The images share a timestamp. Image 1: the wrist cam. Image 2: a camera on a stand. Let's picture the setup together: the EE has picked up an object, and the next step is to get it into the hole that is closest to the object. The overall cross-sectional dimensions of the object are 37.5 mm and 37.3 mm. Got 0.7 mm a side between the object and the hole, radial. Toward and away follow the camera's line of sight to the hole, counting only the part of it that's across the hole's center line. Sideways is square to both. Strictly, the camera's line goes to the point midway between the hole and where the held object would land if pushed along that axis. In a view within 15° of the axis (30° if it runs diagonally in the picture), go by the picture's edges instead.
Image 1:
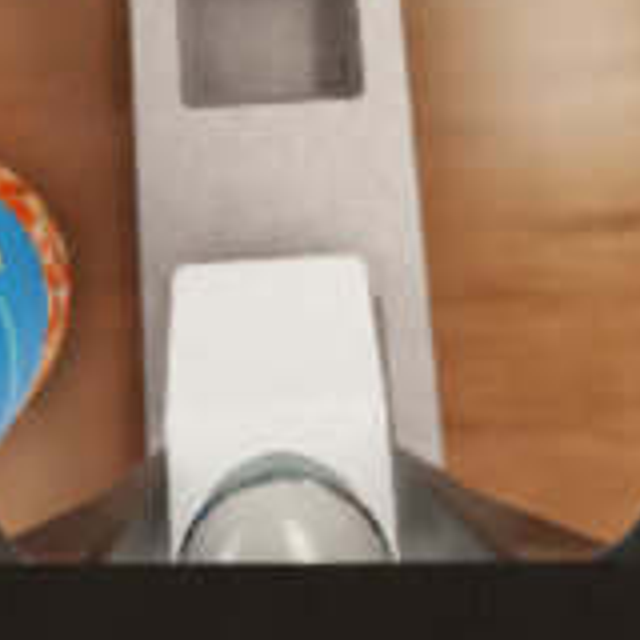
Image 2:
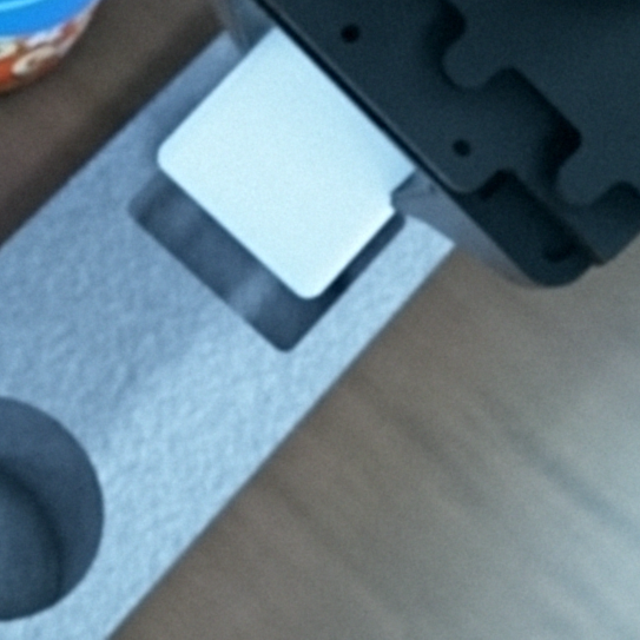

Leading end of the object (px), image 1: (274, 356)
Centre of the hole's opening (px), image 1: (292, 400)
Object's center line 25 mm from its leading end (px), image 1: (277, 421)
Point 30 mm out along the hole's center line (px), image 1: (293, 474)
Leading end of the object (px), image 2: (293, 164)
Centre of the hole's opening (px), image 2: (269, 214)
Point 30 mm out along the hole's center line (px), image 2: (324, 142)
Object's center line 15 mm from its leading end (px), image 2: (318, 134)
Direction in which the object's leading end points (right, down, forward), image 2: [-0.23, 0.34, 0.91]
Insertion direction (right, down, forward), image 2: [-0.26, 0.41, 0.87]
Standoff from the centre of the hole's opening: 3 mm
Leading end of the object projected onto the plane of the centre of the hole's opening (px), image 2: (287, 171)
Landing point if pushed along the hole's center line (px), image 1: (274, 351)
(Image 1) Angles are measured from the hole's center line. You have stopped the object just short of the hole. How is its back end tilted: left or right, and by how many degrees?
Right, 2.0°
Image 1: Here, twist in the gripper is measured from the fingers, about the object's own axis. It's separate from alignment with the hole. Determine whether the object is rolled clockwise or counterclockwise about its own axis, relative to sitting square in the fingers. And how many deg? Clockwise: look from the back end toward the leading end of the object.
3.1° counterclockwise
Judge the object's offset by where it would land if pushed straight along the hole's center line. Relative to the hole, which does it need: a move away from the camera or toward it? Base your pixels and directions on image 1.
away
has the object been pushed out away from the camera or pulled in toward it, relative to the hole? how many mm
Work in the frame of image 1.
pulled in toward the camera, 9 mm
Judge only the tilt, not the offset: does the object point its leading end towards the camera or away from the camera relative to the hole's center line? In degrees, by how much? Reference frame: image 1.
4.2° towards
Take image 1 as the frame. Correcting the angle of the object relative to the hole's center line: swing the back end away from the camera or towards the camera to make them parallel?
Towards
